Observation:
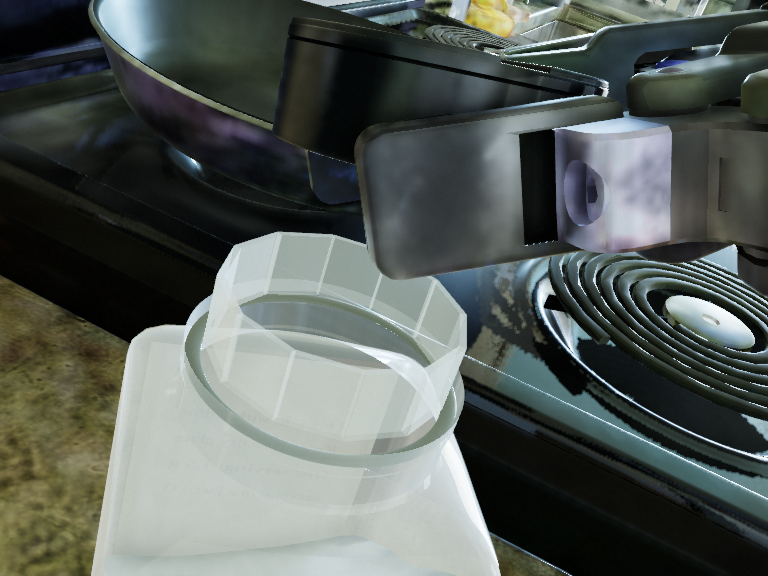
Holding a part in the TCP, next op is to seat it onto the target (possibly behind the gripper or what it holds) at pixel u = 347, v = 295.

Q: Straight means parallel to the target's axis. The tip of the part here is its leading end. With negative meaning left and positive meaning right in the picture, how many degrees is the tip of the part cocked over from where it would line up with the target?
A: 6.0°
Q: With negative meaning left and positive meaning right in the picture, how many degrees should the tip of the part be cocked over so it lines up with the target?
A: -6.0°
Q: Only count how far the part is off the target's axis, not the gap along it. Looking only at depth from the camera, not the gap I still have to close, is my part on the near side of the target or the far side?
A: It's on the far side.
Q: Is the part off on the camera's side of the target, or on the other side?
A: the other side
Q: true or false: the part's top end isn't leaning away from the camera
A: false
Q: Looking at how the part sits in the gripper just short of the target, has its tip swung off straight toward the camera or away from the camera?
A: Its tip has swung 13.1° toward the camera.
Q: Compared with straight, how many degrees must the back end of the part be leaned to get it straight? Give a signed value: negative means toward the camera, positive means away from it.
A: -13.1°
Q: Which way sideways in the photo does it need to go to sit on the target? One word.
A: left
